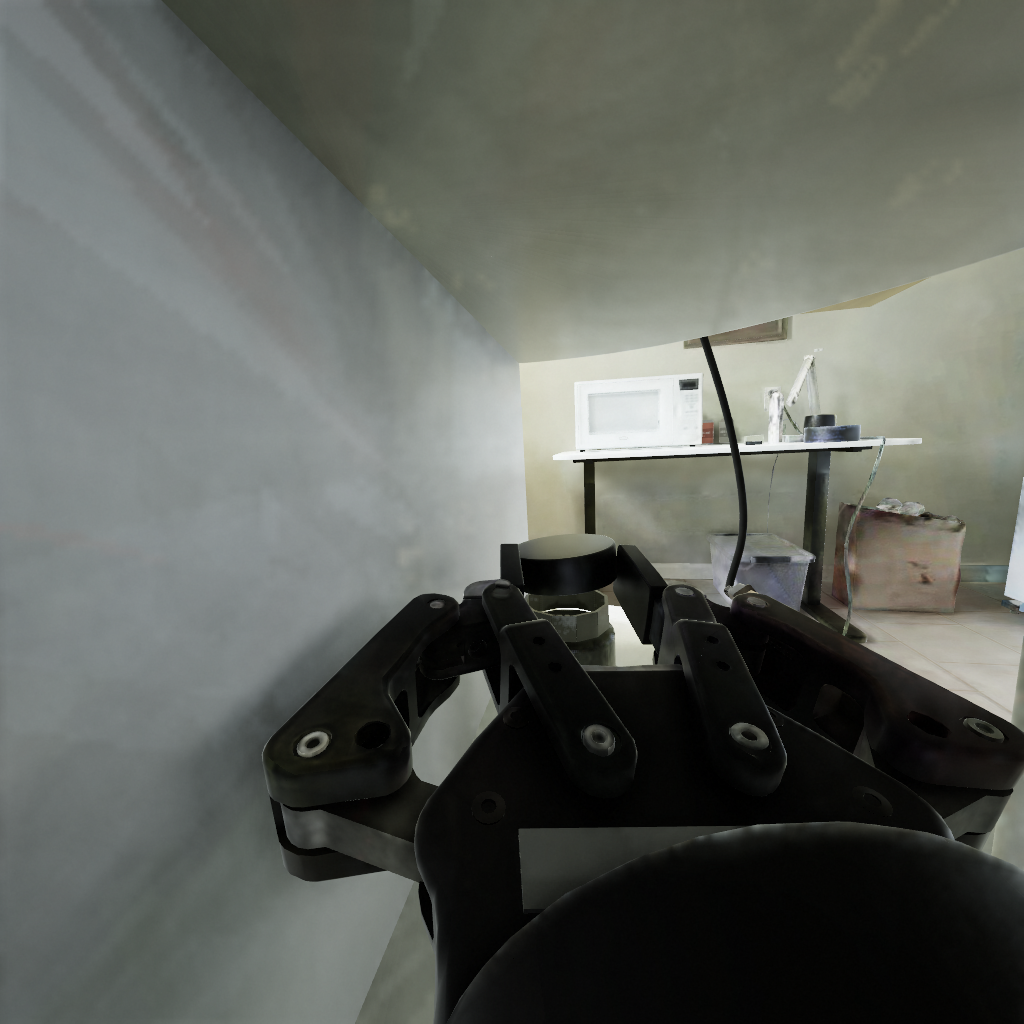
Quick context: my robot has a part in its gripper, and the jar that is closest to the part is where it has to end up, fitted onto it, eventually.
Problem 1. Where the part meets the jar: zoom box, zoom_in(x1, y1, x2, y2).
zoom_in(490, 510, 660, 680)
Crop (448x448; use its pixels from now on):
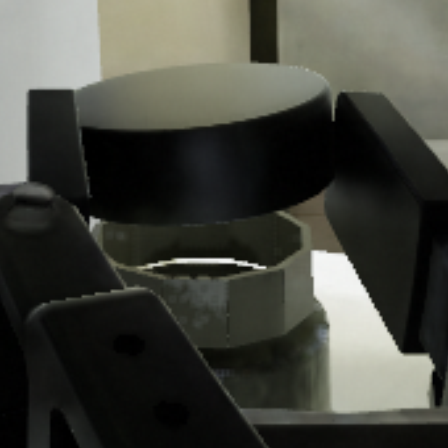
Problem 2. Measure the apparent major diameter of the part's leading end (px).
279
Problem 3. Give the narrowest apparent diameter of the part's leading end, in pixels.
86
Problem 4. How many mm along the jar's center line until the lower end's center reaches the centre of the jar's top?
13.2 mm
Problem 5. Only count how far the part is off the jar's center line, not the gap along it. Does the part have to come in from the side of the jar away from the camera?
No
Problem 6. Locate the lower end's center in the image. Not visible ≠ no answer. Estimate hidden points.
[196, 179]
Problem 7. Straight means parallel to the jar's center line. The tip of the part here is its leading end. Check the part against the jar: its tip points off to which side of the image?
Right
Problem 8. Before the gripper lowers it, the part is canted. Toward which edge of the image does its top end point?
Left
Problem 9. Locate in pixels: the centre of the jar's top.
[198, 235]
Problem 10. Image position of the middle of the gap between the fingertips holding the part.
[197, 146]
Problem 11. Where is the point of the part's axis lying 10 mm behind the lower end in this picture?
[189, 119]
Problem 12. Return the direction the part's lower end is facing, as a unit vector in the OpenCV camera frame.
[0.13, 0.98, 0.14]
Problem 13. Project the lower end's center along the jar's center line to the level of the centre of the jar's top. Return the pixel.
[199, 257]
